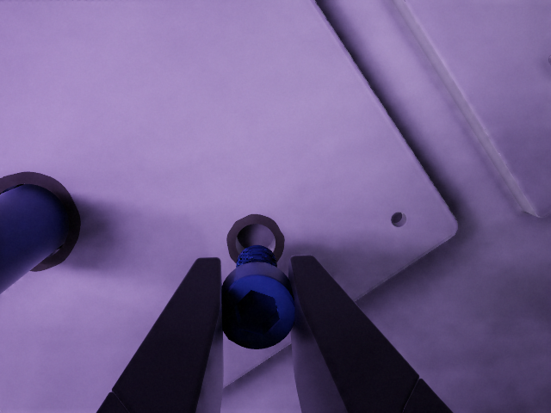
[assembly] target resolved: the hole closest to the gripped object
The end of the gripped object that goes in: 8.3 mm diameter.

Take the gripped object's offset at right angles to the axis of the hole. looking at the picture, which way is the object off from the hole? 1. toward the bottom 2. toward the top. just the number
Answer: 1
